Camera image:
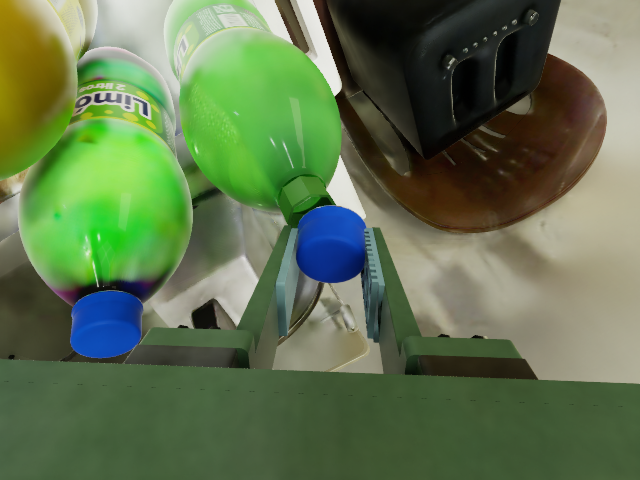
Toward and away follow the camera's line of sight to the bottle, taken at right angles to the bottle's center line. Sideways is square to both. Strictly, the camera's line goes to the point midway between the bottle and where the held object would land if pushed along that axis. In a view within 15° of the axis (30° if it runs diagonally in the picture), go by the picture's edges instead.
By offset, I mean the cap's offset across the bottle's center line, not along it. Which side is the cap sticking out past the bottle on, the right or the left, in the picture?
right
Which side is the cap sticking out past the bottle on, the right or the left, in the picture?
right
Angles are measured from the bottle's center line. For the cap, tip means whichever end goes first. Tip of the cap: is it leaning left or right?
Right.
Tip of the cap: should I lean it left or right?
Left.
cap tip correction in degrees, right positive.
-22
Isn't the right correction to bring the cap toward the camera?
Yes
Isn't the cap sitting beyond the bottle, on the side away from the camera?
Yes
